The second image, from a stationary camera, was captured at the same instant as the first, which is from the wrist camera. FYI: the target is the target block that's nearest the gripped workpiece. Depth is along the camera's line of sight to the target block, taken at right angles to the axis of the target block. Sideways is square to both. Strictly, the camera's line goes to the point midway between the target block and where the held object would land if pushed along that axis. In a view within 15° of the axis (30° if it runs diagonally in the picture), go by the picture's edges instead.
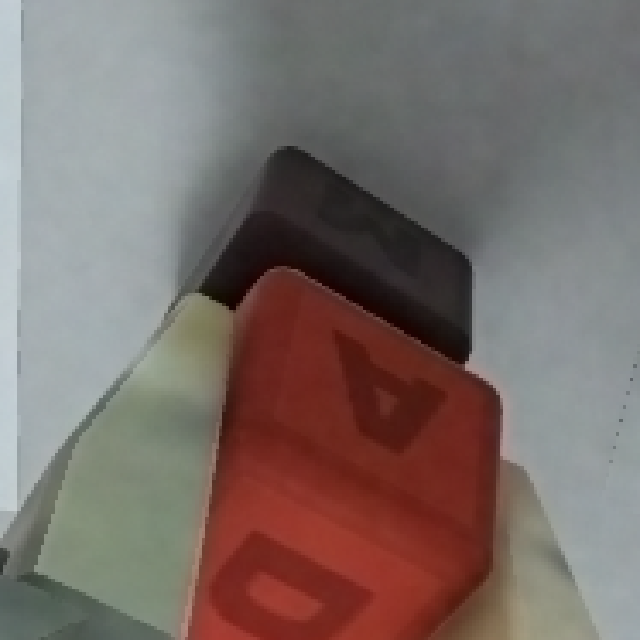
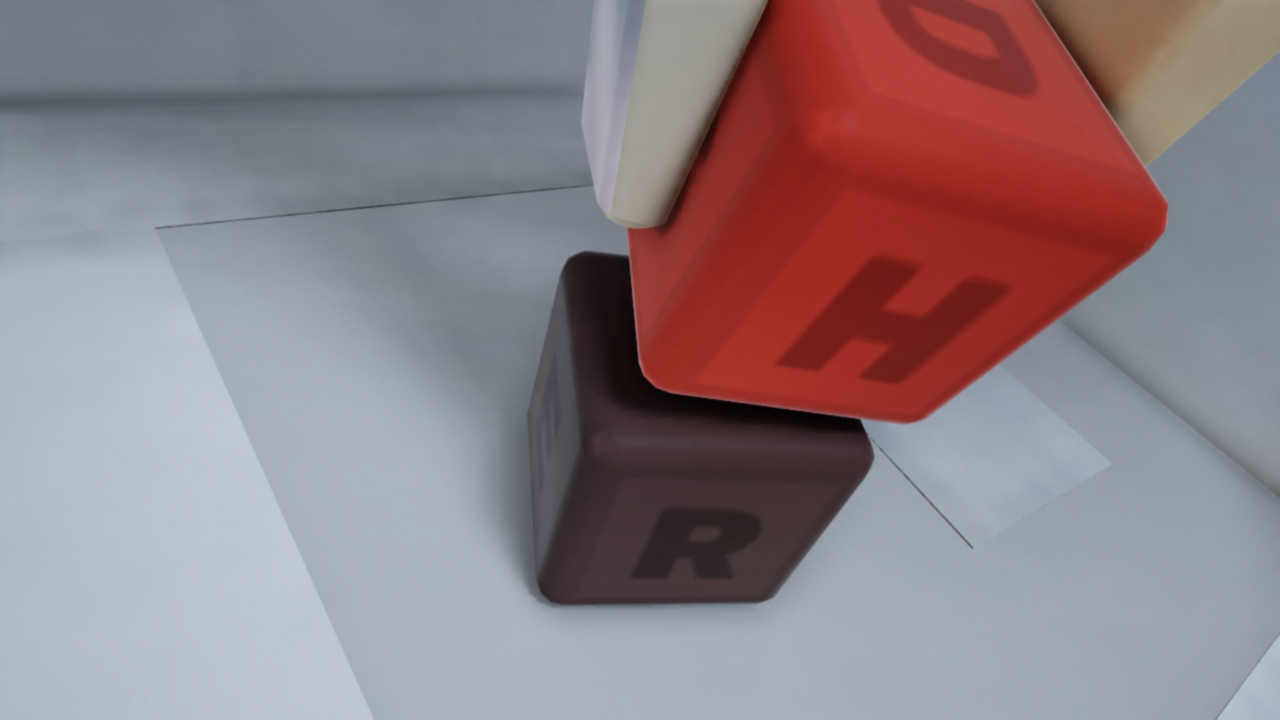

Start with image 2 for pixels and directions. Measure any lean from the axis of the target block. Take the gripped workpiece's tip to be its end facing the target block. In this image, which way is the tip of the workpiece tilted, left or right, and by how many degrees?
Left, 9 degrees
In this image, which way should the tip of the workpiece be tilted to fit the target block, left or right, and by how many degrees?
Right, 9 degrees
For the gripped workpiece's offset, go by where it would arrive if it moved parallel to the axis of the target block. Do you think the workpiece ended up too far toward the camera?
No
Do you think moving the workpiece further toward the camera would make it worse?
No
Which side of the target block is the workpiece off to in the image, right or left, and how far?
Right, 2.2 mm
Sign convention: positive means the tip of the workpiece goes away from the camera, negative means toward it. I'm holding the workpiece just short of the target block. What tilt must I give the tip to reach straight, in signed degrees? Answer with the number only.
-7
